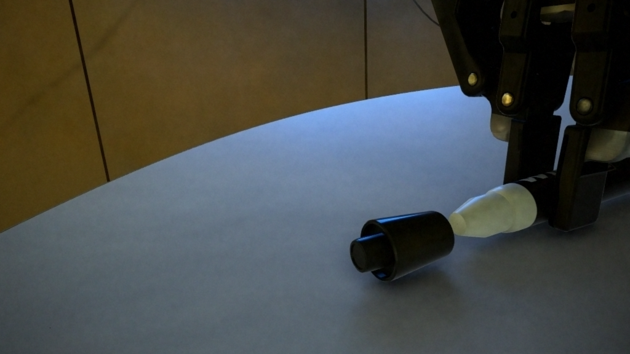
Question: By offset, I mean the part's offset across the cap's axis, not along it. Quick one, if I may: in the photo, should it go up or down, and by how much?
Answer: Down, 1 mm

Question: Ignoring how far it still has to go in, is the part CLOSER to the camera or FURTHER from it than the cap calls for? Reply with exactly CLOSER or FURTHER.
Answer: FURTHER
